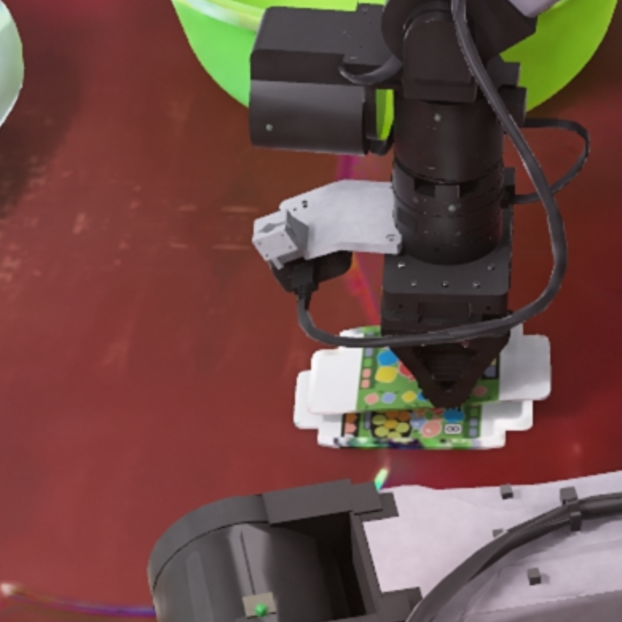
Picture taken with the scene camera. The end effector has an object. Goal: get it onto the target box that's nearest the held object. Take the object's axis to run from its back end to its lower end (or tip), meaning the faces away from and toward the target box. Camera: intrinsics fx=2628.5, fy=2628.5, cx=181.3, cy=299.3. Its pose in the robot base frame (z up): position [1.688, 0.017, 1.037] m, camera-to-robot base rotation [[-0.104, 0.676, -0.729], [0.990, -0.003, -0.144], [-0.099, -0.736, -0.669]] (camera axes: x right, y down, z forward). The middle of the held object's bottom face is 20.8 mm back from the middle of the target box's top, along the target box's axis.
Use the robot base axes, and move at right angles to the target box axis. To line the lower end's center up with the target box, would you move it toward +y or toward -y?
-y
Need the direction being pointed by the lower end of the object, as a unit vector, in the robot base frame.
[-0.10, 0.09, -0.99]
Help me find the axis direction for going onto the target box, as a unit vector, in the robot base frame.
[0.00, 0.00, -1.00]
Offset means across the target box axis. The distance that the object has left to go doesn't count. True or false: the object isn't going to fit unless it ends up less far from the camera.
True
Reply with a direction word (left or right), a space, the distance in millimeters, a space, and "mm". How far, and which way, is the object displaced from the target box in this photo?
right 10 mm
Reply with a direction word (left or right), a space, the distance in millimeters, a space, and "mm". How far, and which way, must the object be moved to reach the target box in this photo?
left 10 mm
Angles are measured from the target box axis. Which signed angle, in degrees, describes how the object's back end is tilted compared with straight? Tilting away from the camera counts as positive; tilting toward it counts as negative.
-5°
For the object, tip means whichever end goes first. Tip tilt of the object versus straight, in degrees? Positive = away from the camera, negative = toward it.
+5°
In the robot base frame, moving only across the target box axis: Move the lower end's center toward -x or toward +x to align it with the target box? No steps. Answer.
+x
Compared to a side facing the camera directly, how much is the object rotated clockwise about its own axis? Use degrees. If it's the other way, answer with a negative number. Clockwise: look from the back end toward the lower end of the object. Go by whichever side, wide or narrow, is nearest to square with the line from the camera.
10
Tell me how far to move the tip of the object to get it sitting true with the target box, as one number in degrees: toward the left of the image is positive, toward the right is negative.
6°
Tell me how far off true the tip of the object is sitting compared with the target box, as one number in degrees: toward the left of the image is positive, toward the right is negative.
-6°
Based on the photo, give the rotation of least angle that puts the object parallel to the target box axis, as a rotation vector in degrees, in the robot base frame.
[-5, -6, 0]
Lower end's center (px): (428, 365)
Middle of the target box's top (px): (412, 407)
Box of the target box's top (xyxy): [294, 368, 533, 447]
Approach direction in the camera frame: [0.10, 0.74, 0.67]
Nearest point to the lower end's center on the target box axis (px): (411, 380)
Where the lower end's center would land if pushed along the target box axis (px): (430, 392)
